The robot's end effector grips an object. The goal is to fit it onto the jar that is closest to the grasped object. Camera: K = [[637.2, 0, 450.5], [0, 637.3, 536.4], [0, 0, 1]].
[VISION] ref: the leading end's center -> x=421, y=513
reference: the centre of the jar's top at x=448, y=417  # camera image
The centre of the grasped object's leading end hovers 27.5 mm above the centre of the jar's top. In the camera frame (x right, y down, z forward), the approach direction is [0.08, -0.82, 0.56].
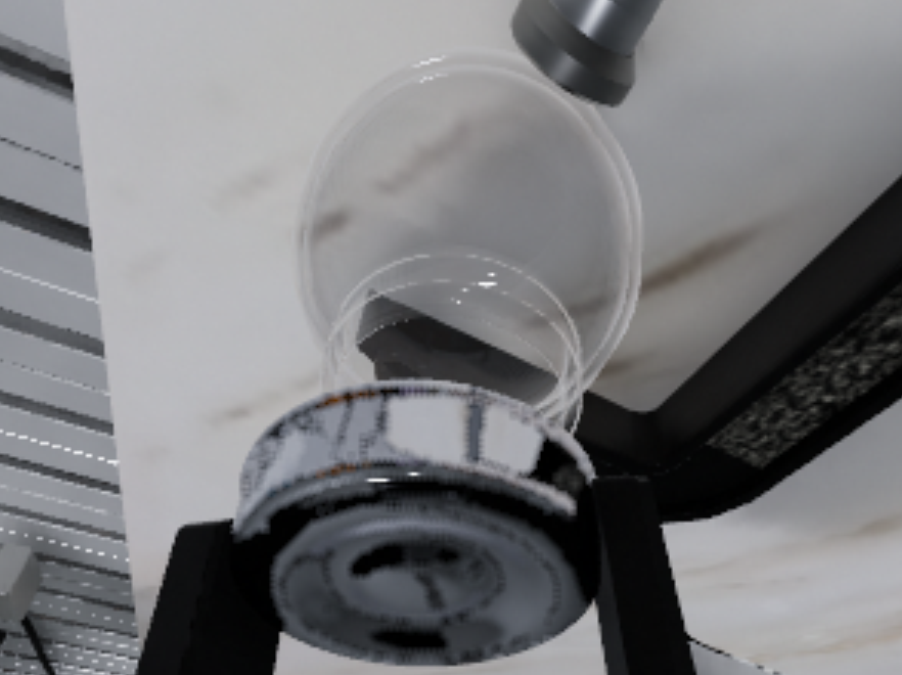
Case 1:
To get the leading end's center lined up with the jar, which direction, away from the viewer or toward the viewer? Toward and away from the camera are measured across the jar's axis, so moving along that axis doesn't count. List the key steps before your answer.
Leading end at x=421, y=513, jar at x=448, y=417
Gap along the axis ≈ 27.5 mm
Pushed straight on, it lands at x=438, y=387
Its miss has a component of 28.3 px toward the viewer
Scale that way ≈ 4.08 px/mm
Offset = 28.3 / 4.08 = 6.9 mm
Final answer: away
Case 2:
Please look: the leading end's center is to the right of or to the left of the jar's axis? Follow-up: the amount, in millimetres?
left, 2.4 mm
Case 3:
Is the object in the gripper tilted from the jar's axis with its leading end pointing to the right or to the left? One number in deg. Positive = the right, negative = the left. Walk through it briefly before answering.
Leading end at x=421, y=513
10 mm back along its center line: x=418, y=569
If it were straight, that would be at x=413, y=569
The difference has a component of 5.1 px to the right
At about 7.04 px/mm, that's 5.1 / 7.04 = 0.7 mm
Its tail end leans asin(0.7 / 10) = 4° that way, so its leading end points to the left
Final answer: -4
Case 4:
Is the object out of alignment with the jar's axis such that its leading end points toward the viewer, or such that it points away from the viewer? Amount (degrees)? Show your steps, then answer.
Leading end at x=421, y=513
10 mm back along its center line: x=418, y=569
If it were straight, that would be at x=413, y=569
The difference has a component of 0.9 px toward the viewer
At about 3.63 px/mm, that's 0.9 / 3.63 = 0.2 mm
Its tail end leans asin(0.2 / 10) = 1° that way, so its leading end points away from the viewer
Final answer: away, 1°
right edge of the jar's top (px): x=575, y=434
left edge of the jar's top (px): x=318, y=400
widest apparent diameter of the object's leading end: 357 px
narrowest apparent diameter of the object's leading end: 222 px
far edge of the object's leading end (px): x=411, y=599
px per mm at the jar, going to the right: 5.4
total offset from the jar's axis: 7.3 mm
